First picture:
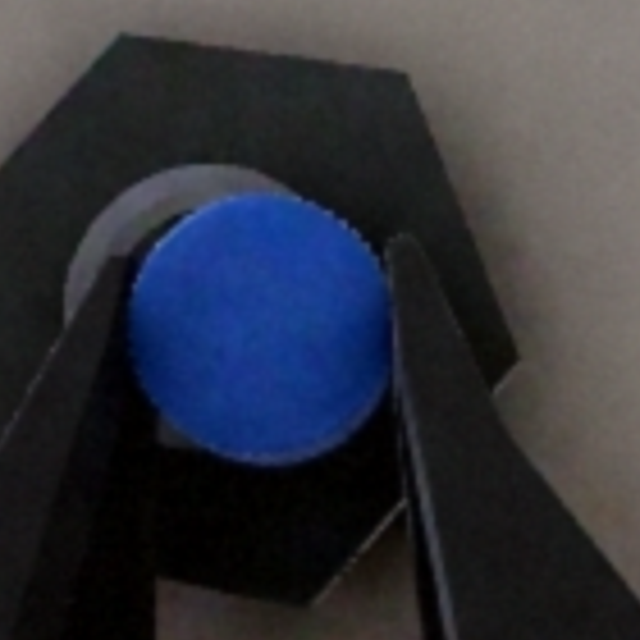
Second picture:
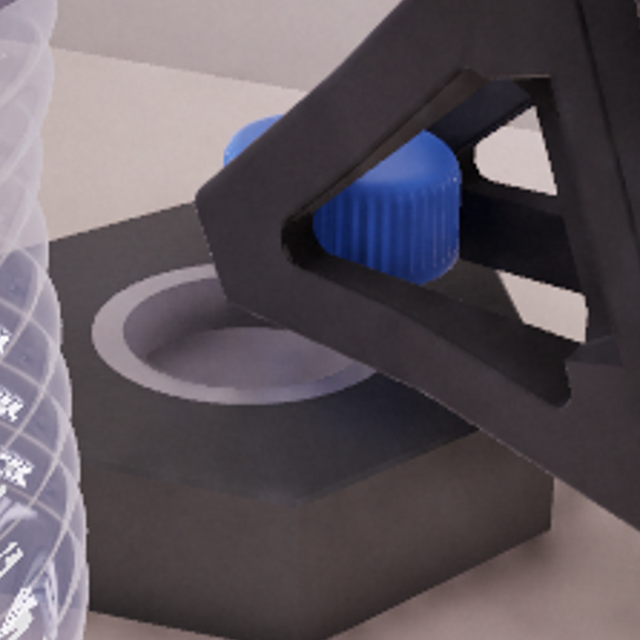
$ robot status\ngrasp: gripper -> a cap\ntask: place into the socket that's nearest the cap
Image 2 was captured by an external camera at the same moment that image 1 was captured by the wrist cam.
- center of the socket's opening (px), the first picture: [201, 304]
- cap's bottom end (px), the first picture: [269, 338]
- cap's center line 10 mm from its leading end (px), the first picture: [260, 324]
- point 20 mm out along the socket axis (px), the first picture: [163, 273]
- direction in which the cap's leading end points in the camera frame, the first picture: [0.01, 0.29, 0.96]
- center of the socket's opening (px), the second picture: [249, 329]
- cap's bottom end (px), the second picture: [341, 244]
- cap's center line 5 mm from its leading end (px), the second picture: [342, 208]
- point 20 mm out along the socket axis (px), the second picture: [245, 186]
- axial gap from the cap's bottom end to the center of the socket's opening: 10.5 mm
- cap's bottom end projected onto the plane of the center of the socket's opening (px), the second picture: [340, 316]
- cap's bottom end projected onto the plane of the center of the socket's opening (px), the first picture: [281, 349]
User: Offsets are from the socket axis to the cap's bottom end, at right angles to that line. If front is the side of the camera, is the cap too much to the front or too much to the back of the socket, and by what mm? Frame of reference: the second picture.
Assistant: Too much to the back, 3.9 mm.
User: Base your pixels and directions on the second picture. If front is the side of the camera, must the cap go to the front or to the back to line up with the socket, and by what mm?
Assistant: To the front, 3.9 mm.
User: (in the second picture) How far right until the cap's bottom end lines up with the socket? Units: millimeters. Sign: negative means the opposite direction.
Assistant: -11.4
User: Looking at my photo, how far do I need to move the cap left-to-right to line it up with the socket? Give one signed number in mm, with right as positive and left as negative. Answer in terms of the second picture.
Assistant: -11.4 mm
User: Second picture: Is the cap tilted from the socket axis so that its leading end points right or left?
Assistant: left
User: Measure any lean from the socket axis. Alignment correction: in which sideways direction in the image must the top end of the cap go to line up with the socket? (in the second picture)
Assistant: Left
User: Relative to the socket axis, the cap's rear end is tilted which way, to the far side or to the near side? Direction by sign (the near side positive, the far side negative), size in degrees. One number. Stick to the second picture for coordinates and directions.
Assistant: -3
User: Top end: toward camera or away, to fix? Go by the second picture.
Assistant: toward
